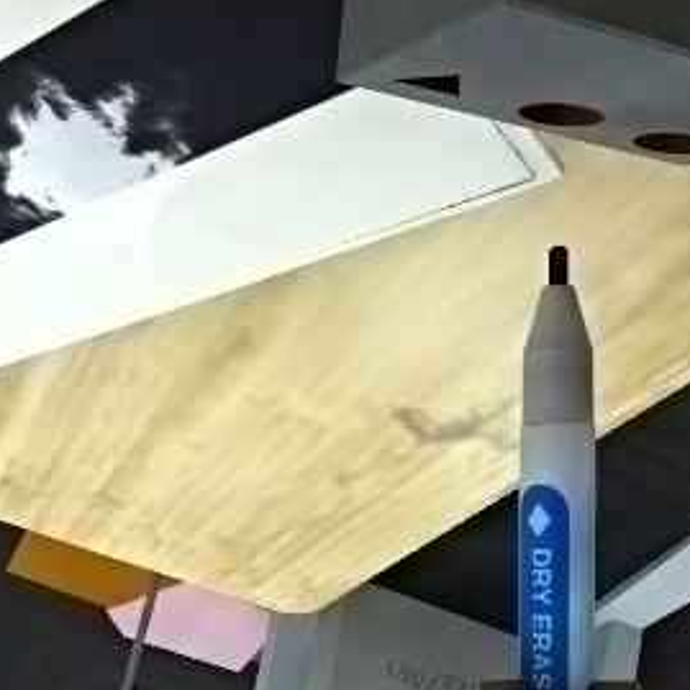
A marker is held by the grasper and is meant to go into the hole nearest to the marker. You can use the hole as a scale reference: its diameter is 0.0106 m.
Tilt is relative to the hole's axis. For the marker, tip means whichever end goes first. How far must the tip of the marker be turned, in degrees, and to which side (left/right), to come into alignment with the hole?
8 degrees, right

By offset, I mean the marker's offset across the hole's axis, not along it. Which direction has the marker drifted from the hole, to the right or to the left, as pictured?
It has drifted to the right.

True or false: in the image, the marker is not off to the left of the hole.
True

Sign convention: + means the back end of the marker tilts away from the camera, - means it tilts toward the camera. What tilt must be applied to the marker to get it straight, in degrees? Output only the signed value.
+4

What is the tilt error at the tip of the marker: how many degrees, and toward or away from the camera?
4° away from the camera

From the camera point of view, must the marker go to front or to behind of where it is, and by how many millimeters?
To behind, 2.4 mm

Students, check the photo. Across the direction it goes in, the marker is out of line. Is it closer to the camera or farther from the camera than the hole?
Closer
